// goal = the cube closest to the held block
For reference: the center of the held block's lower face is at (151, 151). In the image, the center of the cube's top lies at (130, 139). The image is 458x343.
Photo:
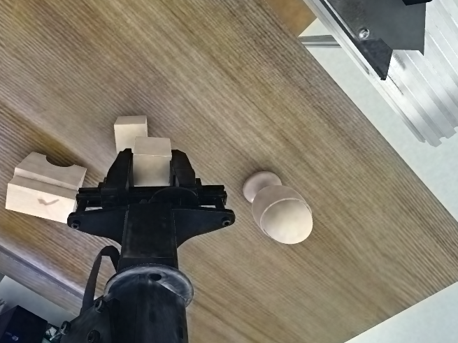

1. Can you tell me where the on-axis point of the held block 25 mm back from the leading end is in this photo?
(151, 167)
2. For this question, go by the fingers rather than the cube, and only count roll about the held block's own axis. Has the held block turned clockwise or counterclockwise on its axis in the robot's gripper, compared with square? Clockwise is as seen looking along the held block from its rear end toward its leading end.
Clockwise
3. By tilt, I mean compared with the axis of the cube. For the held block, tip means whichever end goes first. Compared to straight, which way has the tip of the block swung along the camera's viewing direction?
Toward the camera
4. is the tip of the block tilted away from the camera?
no
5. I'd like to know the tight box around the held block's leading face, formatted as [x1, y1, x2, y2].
[134, 135, 169, 166]
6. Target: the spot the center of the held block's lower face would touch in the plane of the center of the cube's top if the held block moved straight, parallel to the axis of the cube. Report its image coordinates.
(151, 142)
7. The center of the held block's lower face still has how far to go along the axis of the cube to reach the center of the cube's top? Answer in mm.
Hard to tell from this far: probably 15 to 40 mm. A closer look would help.
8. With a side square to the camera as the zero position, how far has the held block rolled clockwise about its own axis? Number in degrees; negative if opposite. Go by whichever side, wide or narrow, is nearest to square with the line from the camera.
3
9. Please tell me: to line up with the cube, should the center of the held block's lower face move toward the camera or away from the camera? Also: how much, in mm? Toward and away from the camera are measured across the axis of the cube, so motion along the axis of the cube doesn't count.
Toward, 0.5 mm
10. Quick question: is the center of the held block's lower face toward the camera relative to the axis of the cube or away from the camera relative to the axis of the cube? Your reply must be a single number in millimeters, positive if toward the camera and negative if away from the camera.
-0.5
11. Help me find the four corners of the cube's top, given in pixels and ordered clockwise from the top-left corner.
(113, 124), (145, 123), (147, 153), (116, 154)
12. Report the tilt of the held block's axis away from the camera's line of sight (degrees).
31 degrees
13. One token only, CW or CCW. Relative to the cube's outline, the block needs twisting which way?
CCW
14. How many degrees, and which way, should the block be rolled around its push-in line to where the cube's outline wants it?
6° counterclockwise.
